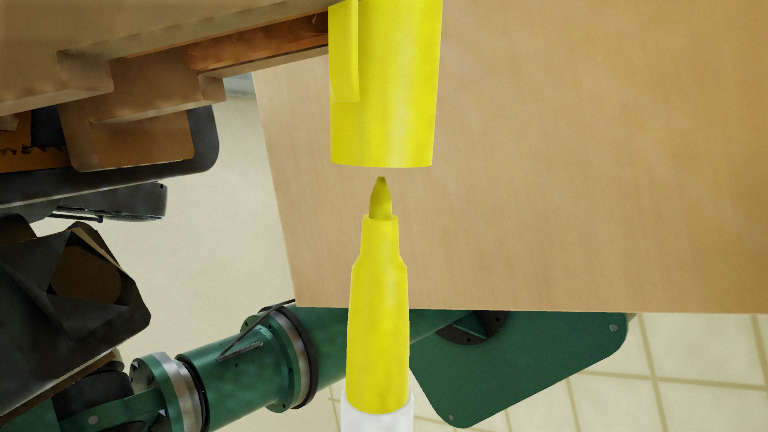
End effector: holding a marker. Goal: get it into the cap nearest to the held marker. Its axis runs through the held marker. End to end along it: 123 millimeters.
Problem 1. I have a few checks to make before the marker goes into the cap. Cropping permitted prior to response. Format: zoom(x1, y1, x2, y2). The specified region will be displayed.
zoom(240, 90, 480, 330)
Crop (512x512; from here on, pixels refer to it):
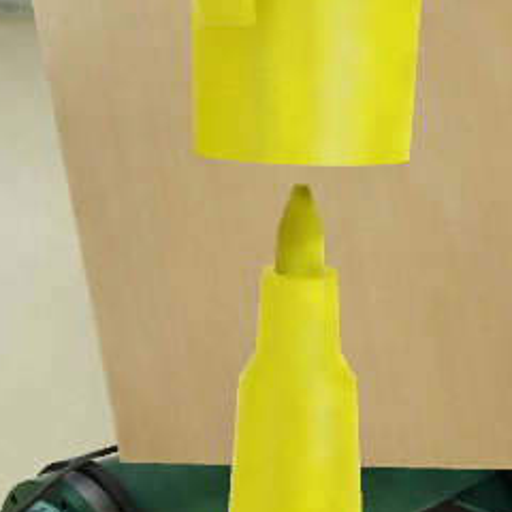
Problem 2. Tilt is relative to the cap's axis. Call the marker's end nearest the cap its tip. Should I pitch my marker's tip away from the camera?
Yes.
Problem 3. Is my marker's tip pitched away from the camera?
No.
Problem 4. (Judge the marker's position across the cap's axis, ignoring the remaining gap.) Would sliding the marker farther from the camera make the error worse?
Yes
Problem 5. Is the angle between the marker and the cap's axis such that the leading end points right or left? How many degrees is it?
0.9° left
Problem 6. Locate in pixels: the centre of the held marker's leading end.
(300, 185)
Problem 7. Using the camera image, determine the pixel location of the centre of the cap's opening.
(301, 154)
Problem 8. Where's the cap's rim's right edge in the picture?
(395, 158)
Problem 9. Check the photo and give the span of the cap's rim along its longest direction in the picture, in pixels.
189
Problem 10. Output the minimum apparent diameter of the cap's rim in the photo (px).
16
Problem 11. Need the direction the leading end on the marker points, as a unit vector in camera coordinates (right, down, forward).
[0.02, -0.97, -0.26]
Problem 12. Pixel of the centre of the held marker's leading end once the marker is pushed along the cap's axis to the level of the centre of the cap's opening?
(301, 147)
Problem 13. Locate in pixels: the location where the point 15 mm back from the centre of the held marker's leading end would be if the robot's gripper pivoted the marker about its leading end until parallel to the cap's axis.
(294, 396)
